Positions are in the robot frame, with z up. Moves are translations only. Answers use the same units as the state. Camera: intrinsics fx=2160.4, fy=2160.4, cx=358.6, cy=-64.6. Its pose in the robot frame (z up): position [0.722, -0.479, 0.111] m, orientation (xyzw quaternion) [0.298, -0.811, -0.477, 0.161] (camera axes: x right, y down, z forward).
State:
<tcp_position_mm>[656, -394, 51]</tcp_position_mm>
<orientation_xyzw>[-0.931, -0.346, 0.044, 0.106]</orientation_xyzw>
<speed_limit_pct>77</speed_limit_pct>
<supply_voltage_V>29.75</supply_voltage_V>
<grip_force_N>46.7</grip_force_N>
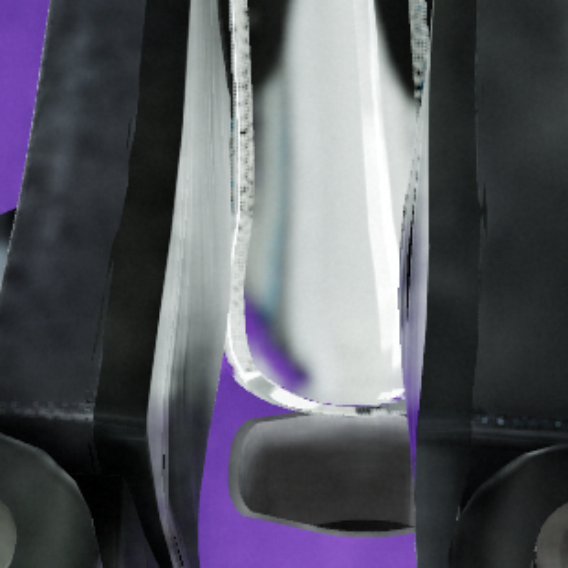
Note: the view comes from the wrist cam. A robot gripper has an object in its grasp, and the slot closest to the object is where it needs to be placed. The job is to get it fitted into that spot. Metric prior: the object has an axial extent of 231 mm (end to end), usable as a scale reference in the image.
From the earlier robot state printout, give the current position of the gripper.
[656, -394, 51]

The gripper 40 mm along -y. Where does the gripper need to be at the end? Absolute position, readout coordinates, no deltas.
[656, -434, 51]
